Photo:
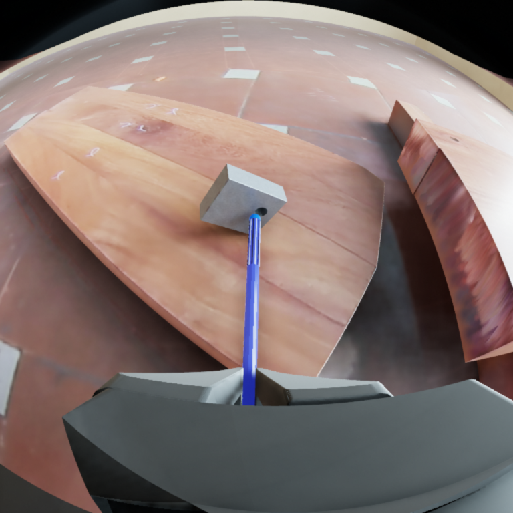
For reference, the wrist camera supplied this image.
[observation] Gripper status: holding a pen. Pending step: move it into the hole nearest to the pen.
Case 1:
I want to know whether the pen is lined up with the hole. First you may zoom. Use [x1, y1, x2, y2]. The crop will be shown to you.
[210, 200, 310, 300]
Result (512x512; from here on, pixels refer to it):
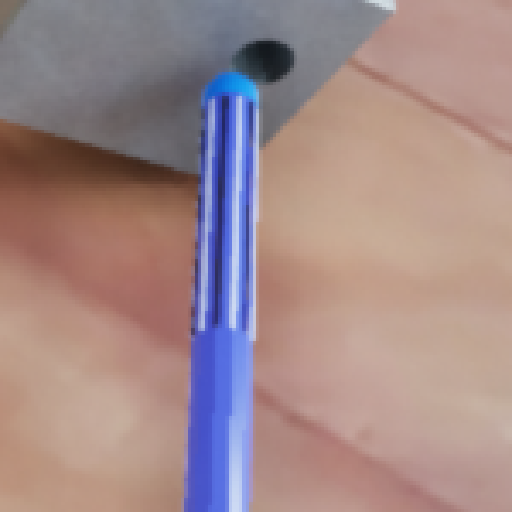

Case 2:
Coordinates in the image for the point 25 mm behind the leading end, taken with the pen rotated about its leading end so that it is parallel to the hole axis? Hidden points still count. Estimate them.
(264, 252)

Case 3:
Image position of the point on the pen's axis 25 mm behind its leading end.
(225, 251)

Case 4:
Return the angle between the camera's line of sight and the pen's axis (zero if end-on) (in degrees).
47

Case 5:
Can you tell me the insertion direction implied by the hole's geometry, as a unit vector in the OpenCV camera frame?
[-0.15, -0.83, 0.54]

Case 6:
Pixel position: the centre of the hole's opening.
(262, 63)

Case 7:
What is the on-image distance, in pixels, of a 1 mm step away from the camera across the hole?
5.4

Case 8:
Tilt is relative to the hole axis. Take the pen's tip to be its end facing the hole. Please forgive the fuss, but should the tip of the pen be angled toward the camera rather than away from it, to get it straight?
Yes

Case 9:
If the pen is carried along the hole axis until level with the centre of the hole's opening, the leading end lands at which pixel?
(227, 65)

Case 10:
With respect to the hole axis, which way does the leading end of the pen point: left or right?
right

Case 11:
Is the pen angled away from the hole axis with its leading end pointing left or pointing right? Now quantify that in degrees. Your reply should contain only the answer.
10° right

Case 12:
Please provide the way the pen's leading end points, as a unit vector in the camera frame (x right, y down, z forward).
[0.02, -0.82, 0.57]

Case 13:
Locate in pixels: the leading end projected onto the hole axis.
(266, 83)

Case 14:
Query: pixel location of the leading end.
(231, 86)

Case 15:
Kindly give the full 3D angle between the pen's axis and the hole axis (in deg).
10
